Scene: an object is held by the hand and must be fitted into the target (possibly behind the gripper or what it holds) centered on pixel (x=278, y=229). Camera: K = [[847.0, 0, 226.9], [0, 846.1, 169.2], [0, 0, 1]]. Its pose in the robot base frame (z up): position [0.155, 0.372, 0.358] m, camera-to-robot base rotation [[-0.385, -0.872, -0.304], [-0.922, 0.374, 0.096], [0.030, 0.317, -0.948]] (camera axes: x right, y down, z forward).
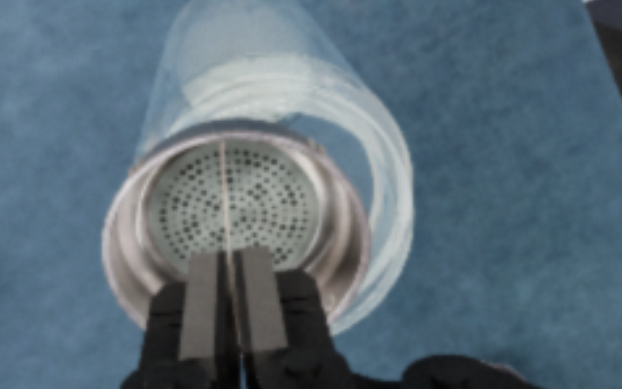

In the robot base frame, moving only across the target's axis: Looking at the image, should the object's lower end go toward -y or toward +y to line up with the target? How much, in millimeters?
-y, 7 mm

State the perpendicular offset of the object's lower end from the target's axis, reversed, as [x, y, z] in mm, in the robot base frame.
[-8.4, -6.9, 0.0]

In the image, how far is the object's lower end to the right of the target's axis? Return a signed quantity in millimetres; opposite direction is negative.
-9

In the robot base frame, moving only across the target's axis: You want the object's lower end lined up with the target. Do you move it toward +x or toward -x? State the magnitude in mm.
-x, 8 mm

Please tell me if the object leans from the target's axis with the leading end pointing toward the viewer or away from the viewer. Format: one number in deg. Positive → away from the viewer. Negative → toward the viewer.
-8

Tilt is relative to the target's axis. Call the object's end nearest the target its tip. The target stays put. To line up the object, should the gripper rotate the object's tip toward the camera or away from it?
Rotate the tip 8° away from the camera.

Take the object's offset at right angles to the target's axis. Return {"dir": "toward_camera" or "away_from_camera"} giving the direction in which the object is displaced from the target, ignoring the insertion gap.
{"dir": "toward_camera"}

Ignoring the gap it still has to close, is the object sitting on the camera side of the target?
Yes

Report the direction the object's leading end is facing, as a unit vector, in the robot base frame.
[0.14, -0.06, -0.99]

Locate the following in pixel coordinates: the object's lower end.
(234, 215)

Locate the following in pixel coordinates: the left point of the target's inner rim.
(157, 249)

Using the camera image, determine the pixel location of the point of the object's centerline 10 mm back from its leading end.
(236, 241)

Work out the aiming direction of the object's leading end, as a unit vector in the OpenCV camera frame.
[-0.03, -0.45, 0.89]

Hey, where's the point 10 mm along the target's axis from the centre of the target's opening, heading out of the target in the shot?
(282, 248)

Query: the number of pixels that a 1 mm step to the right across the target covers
4.7

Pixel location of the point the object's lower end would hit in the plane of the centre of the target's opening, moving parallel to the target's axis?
(233, 208)
